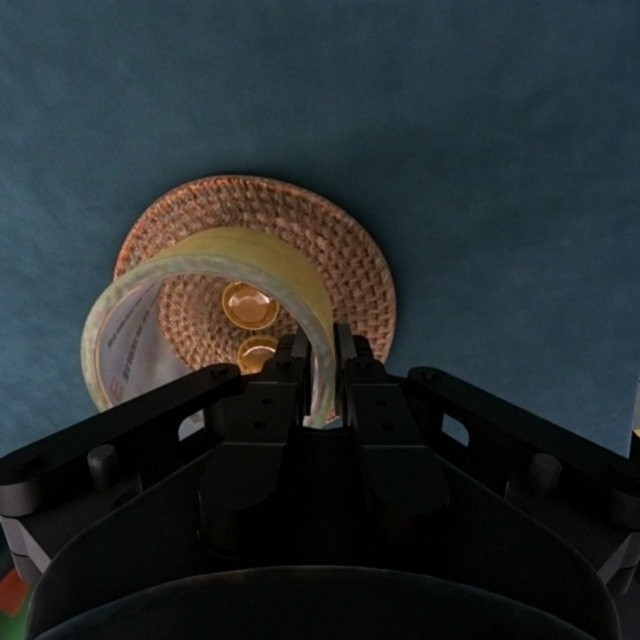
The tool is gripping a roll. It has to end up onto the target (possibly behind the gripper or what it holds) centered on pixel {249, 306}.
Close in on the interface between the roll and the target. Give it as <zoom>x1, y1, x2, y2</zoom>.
<zoom>100, 160, 360, 420</zoom>
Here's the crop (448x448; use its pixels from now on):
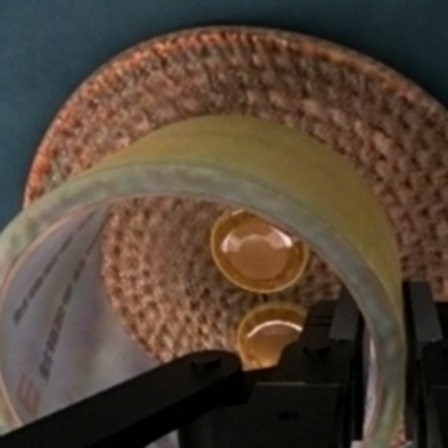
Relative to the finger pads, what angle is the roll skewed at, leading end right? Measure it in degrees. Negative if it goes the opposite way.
-0.5
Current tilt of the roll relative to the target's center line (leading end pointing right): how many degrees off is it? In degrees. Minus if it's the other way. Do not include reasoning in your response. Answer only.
-4.5
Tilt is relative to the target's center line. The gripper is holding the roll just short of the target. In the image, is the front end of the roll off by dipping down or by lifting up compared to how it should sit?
down
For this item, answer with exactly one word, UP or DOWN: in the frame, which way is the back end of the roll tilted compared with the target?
UP
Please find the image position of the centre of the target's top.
(256, 252)
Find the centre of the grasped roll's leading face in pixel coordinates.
(240, 277)
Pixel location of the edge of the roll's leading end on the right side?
(400, 278)
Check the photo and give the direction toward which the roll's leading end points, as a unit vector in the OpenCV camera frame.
[0.00, -0.39, 0.92]
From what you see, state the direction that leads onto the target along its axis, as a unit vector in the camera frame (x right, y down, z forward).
[0.08, -0.43, 0.90]
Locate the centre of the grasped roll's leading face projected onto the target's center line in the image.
(241, 277)
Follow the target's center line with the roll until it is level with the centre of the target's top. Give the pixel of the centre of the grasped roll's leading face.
(256, 252)
